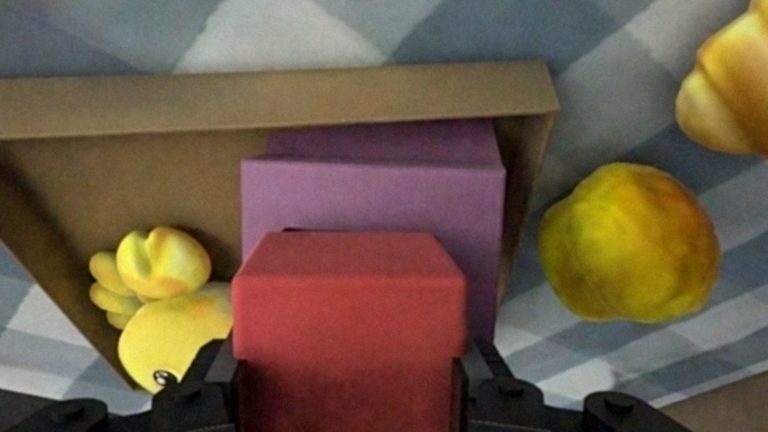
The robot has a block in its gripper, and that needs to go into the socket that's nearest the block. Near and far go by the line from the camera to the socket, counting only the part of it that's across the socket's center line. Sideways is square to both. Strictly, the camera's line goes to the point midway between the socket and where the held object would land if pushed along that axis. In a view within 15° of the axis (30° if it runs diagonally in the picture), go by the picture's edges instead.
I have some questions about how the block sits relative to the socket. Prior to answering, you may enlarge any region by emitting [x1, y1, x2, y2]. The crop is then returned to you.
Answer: [180, 132, 480, 432]
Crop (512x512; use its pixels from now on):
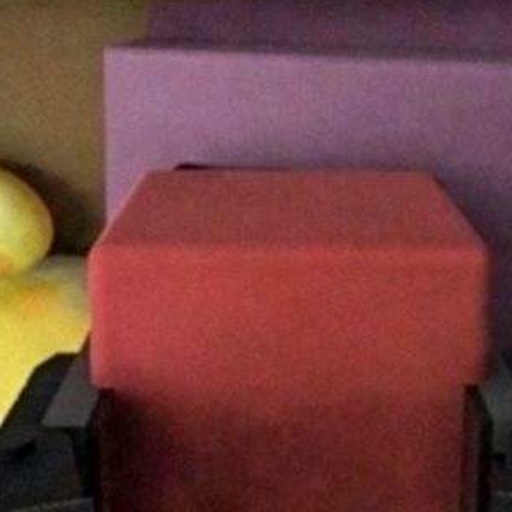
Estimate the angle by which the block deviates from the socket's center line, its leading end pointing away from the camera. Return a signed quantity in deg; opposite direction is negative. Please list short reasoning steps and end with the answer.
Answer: Leading end at x=287, y=310
50 mm back along its center line: x=290, y=444
If it were straight, that would be at x=210, y=447
The difference has a component of 37.1 px closer to the camera
At about 7.16 px/mm, that's 37.1 / 7.16 = 5.2 mm
Its tail end leans asin(5.2 / 50) = 6° that way, so its leading end points farther from the camera
Answer: +6
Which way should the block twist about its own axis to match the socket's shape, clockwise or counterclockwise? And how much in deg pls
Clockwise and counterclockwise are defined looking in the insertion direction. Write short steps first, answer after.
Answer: Across its leading end, its midline runs from x=143, y=311 to x=428, y=310
Matched to the socket, that would run from x=143, y=310 to x=428, y=311
So it's rolled about 0°
Answer: 0°
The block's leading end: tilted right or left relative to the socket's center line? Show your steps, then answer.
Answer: Leading end at x=287, y=310
50 mm back along its center line: x=290, y=444
If it were straight, that would be at x=210, y=447
The difference has a component of 68.5 px right
At about 7.94 px/mm, that's 68.5 / 7.94 = 8.6 mm
Its tail end leans asin(8.6 / 50) = 10° that way, so its leading end points left
Answer: Left
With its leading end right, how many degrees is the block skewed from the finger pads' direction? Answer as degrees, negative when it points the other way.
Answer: 0
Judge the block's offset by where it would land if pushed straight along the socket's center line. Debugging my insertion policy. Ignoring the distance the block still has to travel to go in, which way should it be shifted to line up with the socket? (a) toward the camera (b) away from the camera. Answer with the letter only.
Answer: b
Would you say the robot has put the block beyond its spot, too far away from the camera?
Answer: No
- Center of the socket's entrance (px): x=302, y=302
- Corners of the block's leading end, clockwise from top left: x=141, y=168, x=432, y=170, x=423, y=443, x=145, y=447
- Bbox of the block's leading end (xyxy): [141, 168, 432, 447]
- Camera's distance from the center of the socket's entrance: 19.6 cm
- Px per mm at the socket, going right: 5.3
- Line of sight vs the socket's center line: 22°
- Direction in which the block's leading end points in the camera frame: [-0.07, -0.18, 0.98]
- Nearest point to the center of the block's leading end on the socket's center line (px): x=286, y=332
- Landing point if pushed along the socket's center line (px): x=302, y=282
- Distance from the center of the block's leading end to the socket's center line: 4.0 mm
